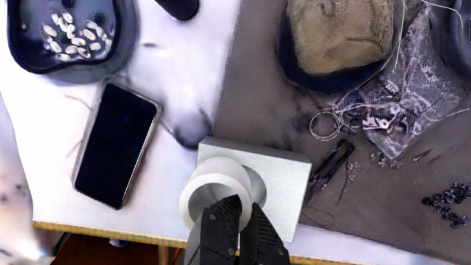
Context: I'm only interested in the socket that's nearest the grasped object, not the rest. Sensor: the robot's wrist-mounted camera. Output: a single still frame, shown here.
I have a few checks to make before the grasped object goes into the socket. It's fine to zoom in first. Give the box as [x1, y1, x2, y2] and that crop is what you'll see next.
[140, 90, 290, 240]
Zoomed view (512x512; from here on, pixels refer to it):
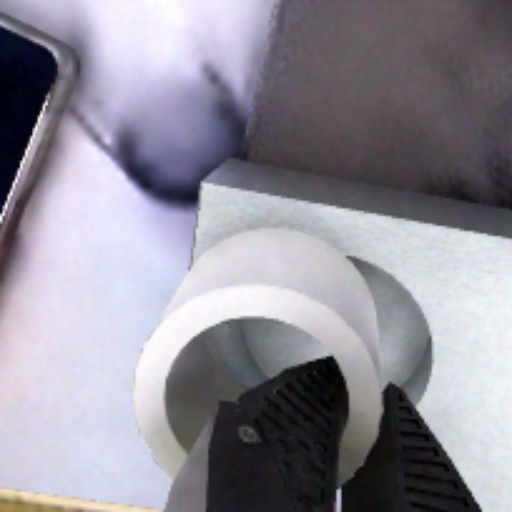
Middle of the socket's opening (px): (328, 352)
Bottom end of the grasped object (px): (275, 324)
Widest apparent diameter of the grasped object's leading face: 203 px
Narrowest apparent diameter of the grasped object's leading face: 187 px
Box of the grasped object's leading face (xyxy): [175, 227, 376, 416]
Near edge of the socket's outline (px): (357, 257)
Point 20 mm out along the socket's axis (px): (321, 383)
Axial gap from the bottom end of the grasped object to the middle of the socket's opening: 7 mm
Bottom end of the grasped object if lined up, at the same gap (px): (326, 363)
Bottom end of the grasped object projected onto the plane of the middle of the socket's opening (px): (279, 314)
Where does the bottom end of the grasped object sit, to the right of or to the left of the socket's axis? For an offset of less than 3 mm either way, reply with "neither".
Left
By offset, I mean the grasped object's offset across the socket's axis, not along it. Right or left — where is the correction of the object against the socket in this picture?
Right
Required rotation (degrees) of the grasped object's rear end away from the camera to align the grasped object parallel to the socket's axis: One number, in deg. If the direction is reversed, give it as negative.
0
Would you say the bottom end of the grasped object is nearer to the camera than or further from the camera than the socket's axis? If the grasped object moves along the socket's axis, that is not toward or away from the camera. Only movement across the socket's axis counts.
Nearer
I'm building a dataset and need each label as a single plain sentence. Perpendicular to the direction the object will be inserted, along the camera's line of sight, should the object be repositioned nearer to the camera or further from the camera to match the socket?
It should be repositioned further from the camera.
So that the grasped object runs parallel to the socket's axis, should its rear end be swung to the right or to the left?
Left
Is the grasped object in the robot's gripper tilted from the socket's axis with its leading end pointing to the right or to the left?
Left
